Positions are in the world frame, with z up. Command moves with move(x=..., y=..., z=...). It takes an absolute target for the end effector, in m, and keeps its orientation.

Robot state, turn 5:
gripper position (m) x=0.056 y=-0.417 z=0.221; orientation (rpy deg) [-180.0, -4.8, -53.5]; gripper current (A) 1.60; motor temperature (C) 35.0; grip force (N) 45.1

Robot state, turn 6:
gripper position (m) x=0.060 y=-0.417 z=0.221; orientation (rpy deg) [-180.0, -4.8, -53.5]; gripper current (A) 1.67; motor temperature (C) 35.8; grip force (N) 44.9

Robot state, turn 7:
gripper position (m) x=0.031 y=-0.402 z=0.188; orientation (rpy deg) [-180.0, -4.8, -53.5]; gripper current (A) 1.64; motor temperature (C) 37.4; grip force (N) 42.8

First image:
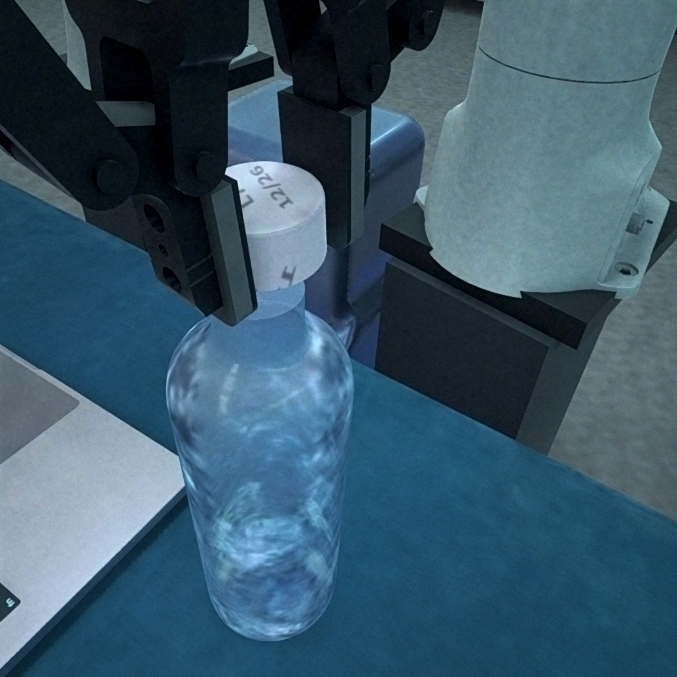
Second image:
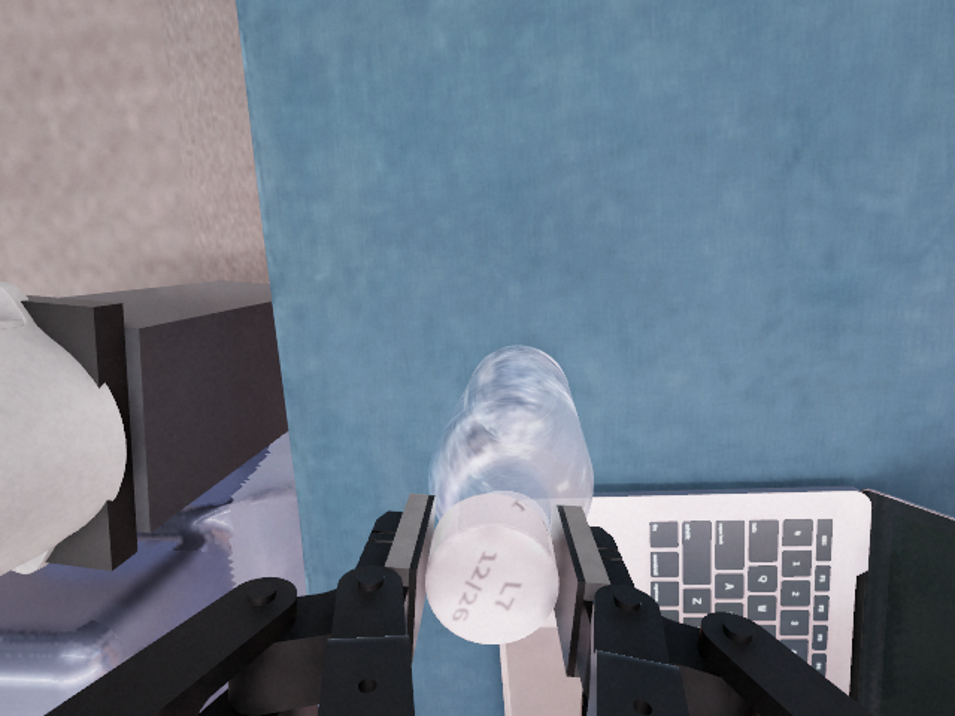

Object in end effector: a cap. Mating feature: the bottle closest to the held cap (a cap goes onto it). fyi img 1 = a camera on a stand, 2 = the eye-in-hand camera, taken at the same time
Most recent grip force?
42.8 N

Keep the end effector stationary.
move(x=0.031, y=-0.402, z=0.188)

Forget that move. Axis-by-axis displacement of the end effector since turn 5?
x=-0.025 y=0.015 z=-0.033
